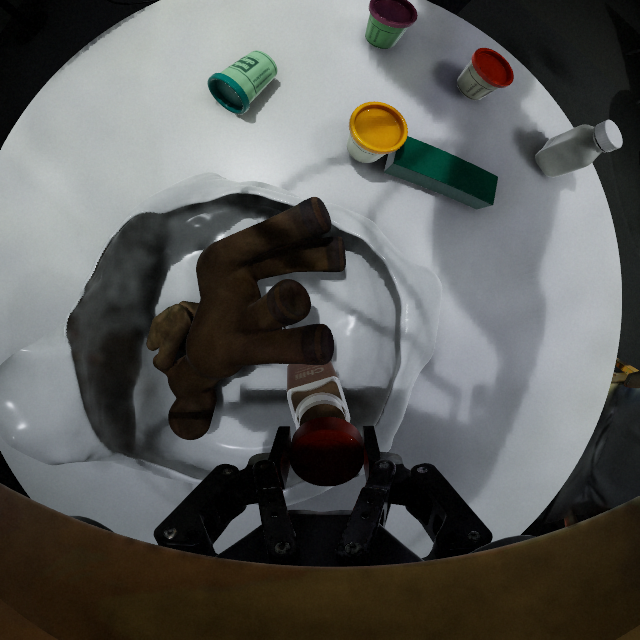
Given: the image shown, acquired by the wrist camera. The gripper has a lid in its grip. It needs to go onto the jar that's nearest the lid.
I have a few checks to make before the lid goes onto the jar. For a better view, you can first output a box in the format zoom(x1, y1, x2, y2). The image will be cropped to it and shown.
zoom(270, 380, 390, 500)
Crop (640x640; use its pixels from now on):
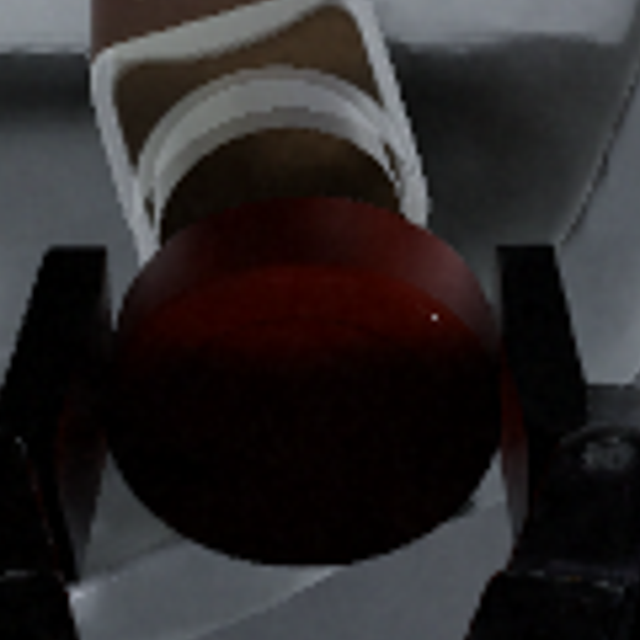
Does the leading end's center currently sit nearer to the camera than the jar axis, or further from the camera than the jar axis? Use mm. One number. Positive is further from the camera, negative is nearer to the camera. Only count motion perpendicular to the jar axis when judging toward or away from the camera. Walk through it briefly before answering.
Leading end at (305,352), jar at (283,239)
Gap along the axis ≈ 29.6 mm
Pushed straight on, it lands at (281,237)
Its miss has a component of 1.5 px nearer to the camera
Scale that way ≈ 6.62 px/mm
Offset = 1.5 / 6.62 = 0.2 mm
Answer: -0.2
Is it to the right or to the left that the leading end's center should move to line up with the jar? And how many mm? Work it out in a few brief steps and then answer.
Leading end at (305,352), jar at (283,239)
Gap along the axis ≈ 29.6 mm
Pushed straight on, it lands at (281,237)
Its miss has a component of 1.7 px to the left
Scale that way ≈ 7.62 px/mm
Offset = 1.7 / 7.62 = 0.2 mm
Answer: right, 0.2 mm
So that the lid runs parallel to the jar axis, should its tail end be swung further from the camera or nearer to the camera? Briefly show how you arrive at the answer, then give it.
Leading end at (305,352)
10 mm back along its center line: (303,404)
If it were straight, that would be at (315,398)
The difference has a component of 4.0 px further from the camera
At about 7.32 px/mm, that's 4.0 / 7.32 = 0.5 mm
Its tail end leans asin(0.5 / 10) = 3° that way, so its leading end points nearer to the camera
Answer: nearer
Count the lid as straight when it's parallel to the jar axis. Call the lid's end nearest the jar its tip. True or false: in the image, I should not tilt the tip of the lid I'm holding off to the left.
False
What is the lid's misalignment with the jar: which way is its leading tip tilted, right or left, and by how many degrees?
Right, 8 degrees
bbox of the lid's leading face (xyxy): [115, 193, 496, 493]
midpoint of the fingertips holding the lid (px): (306,305)
